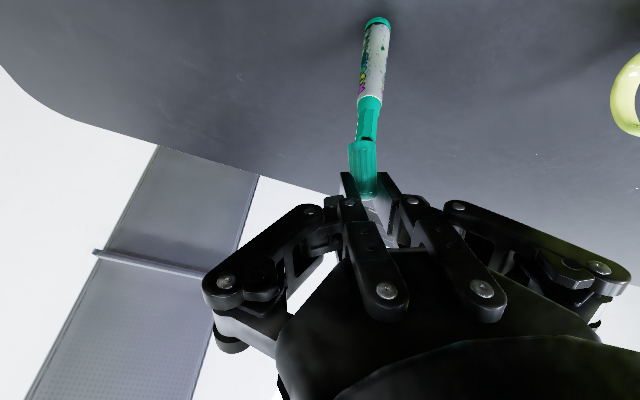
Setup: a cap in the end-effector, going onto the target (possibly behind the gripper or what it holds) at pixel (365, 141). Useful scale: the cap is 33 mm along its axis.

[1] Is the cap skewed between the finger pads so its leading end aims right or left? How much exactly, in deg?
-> Right, 1 degree
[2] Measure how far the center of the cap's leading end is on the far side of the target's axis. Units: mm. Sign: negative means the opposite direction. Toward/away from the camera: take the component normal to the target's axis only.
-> -1.7
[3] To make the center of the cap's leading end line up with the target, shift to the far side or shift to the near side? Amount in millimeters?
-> Far side, 1.7 mm
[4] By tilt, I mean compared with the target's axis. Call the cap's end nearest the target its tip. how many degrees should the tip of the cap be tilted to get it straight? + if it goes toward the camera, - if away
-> -13°
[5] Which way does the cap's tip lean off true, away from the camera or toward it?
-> Toward
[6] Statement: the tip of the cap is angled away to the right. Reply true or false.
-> false
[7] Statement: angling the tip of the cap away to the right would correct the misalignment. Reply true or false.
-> true
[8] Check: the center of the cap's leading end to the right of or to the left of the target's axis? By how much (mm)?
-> Left, 2.0 mm
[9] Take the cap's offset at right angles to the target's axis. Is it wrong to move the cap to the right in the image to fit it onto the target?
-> No
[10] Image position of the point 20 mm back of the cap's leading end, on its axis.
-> [363, 177]
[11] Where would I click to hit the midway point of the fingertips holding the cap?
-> [361, 188]
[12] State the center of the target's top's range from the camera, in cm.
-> 17.7 cm
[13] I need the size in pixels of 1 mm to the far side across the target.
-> 1.0
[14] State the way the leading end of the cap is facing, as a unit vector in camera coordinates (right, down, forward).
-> [-0.02, -0.97, 0.25]
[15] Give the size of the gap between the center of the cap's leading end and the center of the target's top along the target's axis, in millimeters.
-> 5.2 mm
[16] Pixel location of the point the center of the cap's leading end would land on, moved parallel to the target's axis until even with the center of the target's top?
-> [362, 139]
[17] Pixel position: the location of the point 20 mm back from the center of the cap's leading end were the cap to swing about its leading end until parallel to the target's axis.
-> [358, 174]
